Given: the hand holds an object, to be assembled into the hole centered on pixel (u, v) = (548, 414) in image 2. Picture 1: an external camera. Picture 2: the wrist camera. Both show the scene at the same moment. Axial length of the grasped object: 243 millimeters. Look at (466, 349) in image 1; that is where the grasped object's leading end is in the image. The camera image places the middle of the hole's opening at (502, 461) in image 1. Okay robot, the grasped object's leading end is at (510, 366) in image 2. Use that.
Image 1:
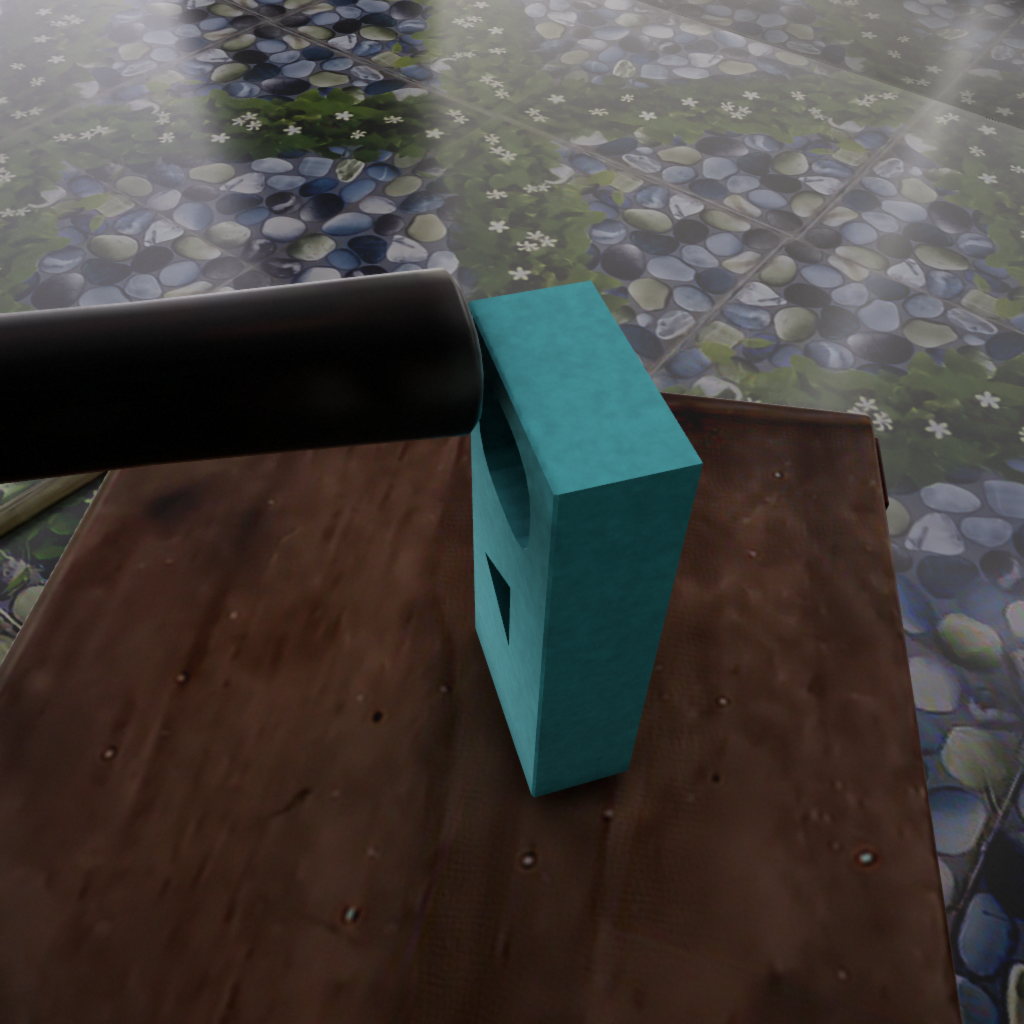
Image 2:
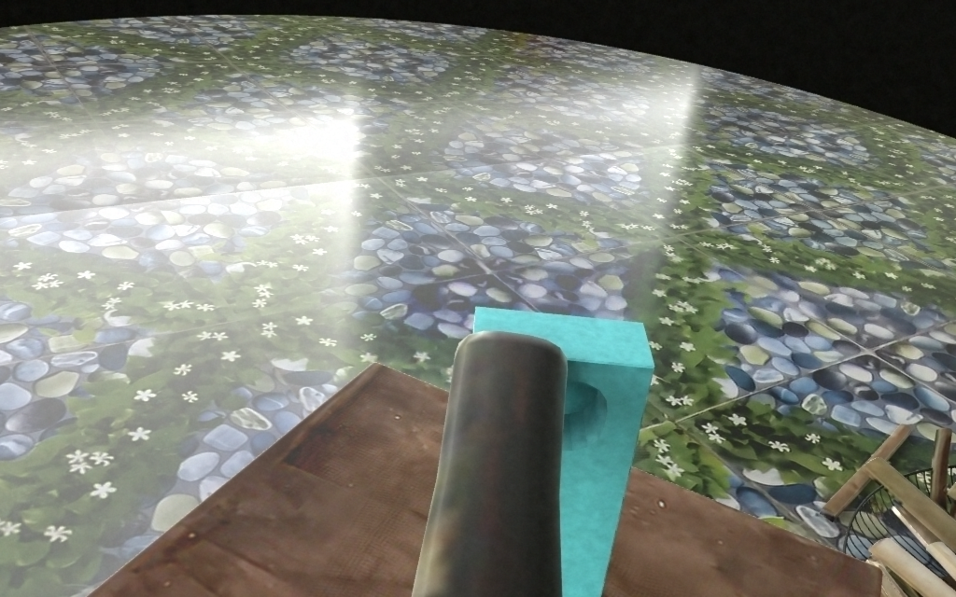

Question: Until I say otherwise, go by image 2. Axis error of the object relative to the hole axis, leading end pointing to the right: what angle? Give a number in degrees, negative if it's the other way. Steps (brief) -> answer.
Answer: Leading end at (510, 366)
50 mm back along its center line: (498, 489)
If it were straight, that would be at (510, 500)
The difference has a component of 11.4 px to the left
At about 4.89 px/mm, that's 11.4 / 4.89 = 2.3 mm
Its rear end leans asin(2.3 / 50) = 3° that way, so its leading end points to the right
Final answer: 3

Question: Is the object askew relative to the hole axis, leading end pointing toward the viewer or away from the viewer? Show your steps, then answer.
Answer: Leading end at (510, 366)
50 mm back along its center line: (498, 489)
If it were straight, that would be at (510, 500)
The difference has a component of 10.8 px toward the viewer
At about 3.75 px/mm, that's 10.8 / 3.75 = 2.9 mm
Its rear end leans asin(2.9 / 50) = 3° that way, so its leading end points away from the viewer
Final answer: Away

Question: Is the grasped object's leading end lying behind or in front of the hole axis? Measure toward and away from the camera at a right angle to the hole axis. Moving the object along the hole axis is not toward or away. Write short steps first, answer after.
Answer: Image 2: leading end at (510, 366), hole at (548, 414)
Image 1: leading end at (466, 349), hole at (502, 461)
Let g be the gap along the axis, d the offset away from image 2's camera, and s the offset to the right in image 2
s ≈ -9.7 mm
In image 2 it looks -12.7 mm out along the axis: 0.59 g + 0.8 d + 0.03 s = -12.7
In image 1 it looks 2.1 mm out along the axis: 0.98 g + 0.13 d - 0.16 s = 2.1
Solving: g = 2.9 mm, d = -17.7 mm
Final answer: In front
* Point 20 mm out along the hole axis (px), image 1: (389, 485)
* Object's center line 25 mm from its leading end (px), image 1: (316, 365)
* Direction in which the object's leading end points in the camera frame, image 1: [0.97, -0.14, 0.21]
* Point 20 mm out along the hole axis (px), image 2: (551, 462)
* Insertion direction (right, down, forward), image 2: [0.03, -0.48, 0.88]
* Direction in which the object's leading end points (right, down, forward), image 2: [0.08, -0.43, 0.90]
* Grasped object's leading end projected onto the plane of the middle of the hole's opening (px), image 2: (510, 360)
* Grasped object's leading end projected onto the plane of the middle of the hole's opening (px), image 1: (482, 346)
